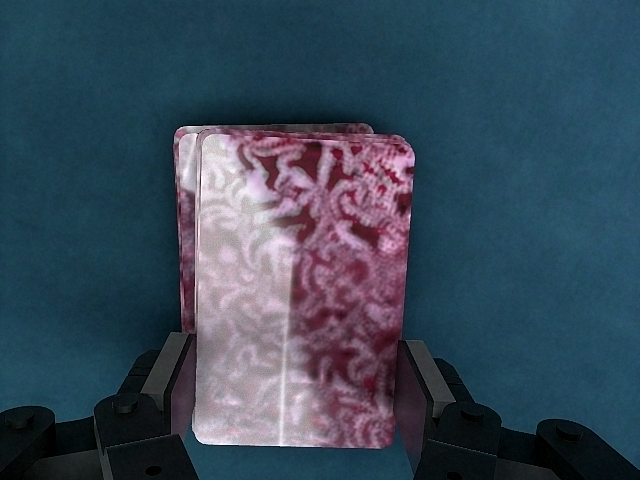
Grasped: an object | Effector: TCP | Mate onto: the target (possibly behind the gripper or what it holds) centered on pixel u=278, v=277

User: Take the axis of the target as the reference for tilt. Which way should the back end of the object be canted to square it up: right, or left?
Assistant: It should be canted right.
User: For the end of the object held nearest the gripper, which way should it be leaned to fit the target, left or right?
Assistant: right
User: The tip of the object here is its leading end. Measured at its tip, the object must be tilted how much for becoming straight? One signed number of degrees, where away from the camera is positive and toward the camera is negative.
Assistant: -9°
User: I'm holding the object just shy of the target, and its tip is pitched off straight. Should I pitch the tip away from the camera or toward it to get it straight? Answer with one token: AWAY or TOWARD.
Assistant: TOWARD
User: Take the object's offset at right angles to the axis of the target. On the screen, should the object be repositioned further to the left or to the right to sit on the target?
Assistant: It should be repositioned further to the left.
